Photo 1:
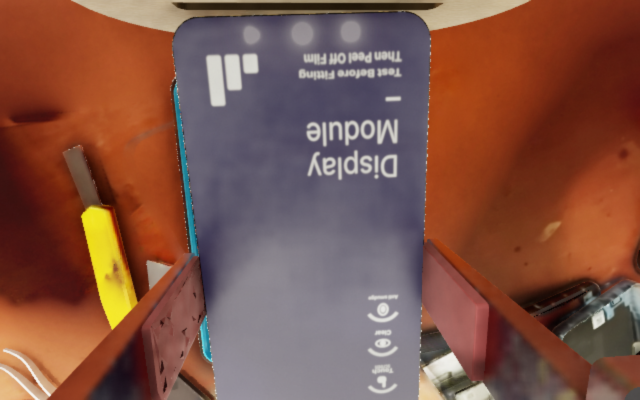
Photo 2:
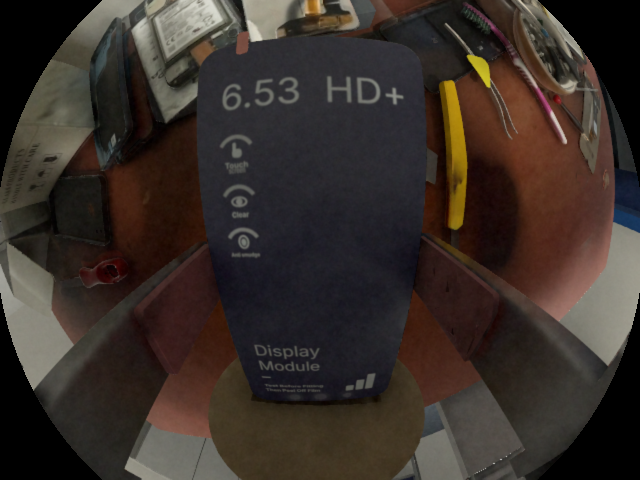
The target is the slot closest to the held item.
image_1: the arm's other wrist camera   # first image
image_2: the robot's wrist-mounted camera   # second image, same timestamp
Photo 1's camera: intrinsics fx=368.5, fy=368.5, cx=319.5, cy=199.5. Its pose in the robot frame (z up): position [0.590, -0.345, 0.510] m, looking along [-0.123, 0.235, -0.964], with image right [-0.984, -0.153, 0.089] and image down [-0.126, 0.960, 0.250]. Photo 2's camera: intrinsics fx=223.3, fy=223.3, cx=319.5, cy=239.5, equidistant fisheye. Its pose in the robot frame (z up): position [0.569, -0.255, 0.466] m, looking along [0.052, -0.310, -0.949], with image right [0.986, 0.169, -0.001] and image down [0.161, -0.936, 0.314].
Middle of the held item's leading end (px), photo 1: [302, 15]
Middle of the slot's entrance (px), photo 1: [310, 6]
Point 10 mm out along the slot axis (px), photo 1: [311, 44]
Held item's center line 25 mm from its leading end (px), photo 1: [306, 104]
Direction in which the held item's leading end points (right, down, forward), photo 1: [-0.04, -0.97, -0.25]
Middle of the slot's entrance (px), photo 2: [315, 399]
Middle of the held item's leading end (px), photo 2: [320, 396]
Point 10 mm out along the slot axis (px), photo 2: [315, 390]
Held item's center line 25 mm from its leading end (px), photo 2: [319, 371]
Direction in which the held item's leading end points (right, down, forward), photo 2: [0.02, 0.95, 0.32]
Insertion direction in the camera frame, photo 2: [0.00, 0.95, 0.31]
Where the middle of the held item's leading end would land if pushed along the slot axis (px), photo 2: [320, 398]
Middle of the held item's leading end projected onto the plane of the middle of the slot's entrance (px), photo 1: [302, 7]

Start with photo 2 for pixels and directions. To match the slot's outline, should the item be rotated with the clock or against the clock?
with

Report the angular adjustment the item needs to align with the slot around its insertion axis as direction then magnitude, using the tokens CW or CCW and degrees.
CW 2

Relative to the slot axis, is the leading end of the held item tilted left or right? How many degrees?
1° right

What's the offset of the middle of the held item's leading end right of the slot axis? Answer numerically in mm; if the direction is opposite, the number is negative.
2.4

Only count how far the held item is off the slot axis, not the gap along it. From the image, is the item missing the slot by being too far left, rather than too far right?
No

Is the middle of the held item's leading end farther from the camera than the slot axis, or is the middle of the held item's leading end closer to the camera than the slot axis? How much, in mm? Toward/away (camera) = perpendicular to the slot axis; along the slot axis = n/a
1.0 mm farther

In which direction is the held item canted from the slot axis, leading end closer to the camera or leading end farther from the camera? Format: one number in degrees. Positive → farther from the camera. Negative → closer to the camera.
0

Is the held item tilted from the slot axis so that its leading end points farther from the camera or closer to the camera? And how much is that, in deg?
0°
